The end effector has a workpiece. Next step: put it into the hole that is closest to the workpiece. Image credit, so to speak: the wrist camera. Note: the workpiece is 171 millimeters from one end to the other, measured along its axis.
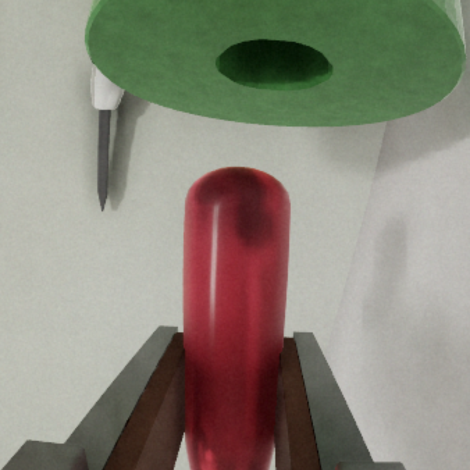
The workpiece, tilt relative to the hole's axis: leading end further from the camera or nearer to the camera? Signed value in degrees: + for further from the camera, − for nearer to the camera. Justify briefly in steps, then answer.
Leading end at [239, 167]
30 mm back along its center line: [232, 340]
If it were straight, that would be at [227, 342]
The difference has a component of 1.6 px further from the camera
At about 0.96 px/mm, that's 1.6 / 0.96 = 1.7 mm
Its tail end leans asin(1.7 / 30) = 3° that way, so its leading end points nearer to the camera
So: -3
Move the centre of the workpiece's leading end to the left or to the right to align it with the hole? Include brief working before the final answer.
Leading end at [239, 167], hole at [274, 67]
Gap along the axis ≈ 21.0 mm
Pushed straight in, it lands at [247, 61]
Its miss has a component of 26.8 px to the left
Scale that way ≈ 5.63 px/mm
Offset = 26.8 / 5.63 = 4.8 mm
So: Right
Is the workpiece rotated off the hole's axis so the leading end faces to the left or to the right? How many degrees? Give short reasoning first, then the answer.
Leading end at [239, 167]
30 mm back along its center line: [232, 340]
If it were straight, that would be at [227, 342]
The difference has a component of 5.4 px to the right
At about 5.78 px/mm, that's 5.4 / 5.78 = 0.9 mm
Its tail end leans asin(0.9 / 30) = 2° that way, so its leading end points to the left
So: Left, 2°
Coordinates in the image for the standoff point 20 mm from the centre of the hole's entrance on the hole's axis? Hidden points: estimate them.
[267, 167]
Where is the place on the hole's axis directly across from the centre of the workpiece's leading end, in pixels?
[267, 172]
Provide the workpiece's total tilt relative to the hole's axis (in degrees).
4°
